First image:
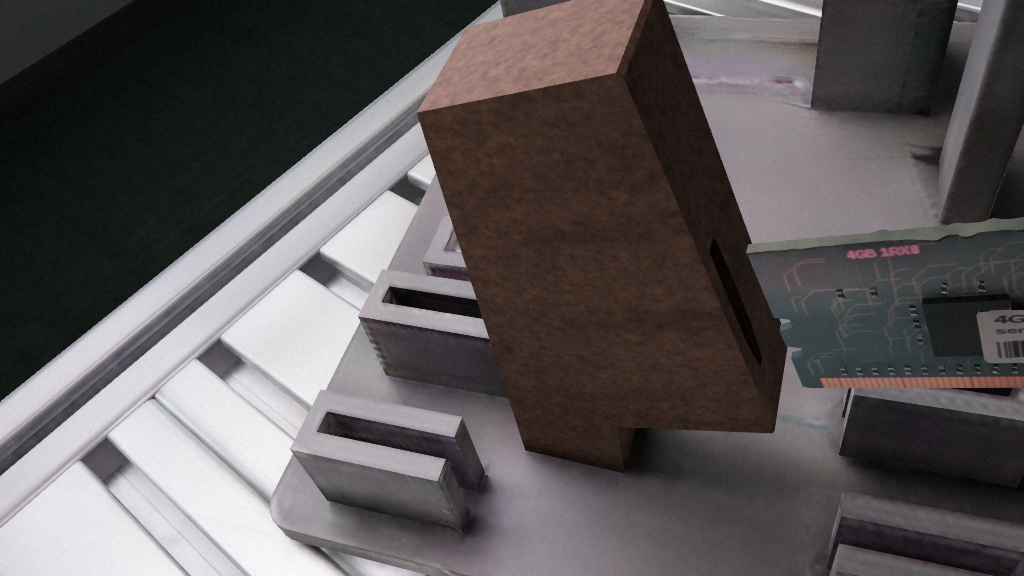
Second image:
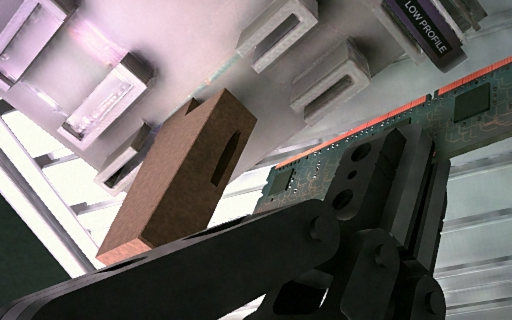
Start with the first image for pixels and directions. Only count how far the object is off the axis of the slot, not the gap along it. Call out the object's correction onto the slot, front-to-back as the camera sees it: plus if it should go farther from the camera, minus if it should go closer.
+21.0 mm

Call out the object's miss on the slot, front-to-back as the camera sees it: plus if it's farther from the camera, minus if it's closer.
-21.0 mm

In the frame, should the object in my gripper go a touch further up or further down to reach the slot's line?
up

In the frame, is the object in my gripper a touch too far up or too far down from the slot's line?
down

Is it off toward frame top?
No
